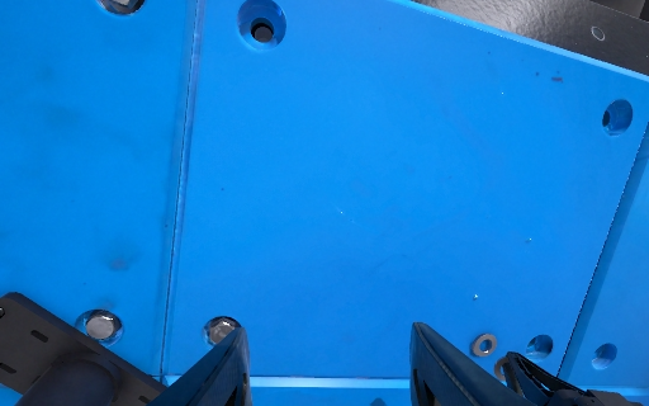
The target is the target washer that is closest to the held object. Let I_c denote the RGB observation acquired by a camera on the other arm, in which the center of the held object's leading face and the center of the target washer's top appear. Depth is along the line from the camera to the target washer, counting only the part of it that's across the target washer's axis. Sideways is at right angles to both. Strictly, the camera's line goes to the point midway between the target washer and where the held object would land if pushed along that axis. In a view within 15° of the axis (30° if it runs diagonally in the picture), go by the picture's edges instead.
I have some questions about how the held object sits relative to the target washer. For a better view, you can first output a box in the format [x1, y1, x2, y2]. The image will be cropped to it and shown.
[470, 276, 600, 406]
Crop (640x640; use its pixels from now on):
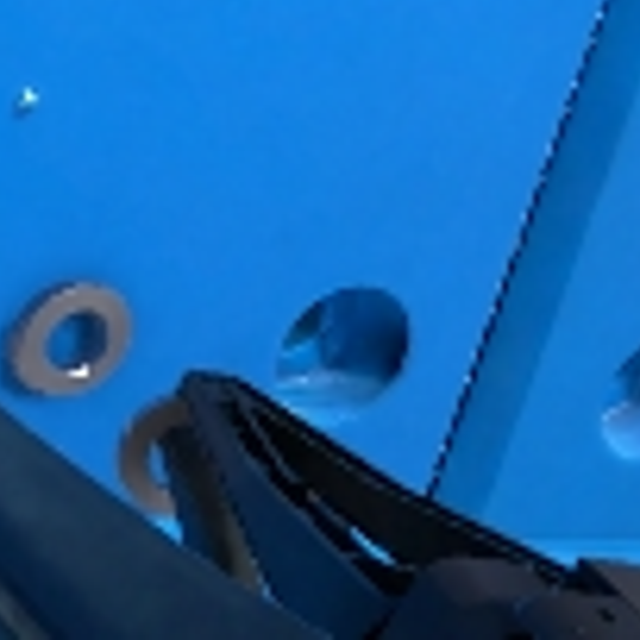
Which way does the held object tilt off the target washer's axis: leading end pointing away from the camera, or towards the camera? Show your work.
If it were straight, the held object would be seen about 55° from end-on
It's seen about 45° from end-on
Its tail end leans 55 - 45 = 10° towards the camera, so its leading end points away from the camera
Answer: away
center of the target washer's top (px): (78, 342)
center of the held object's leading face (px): (181, 451)
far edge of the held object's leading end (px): (225, 494)
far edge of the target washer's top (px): (112, 375)
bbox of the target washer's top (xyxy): [22, 288, 133, 396]
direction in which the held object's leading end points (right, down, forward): [-0.02, -0.15, 0.99]
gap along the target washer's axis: 33.9 mm
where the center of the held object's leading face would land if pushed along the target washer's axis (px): (76, 350)
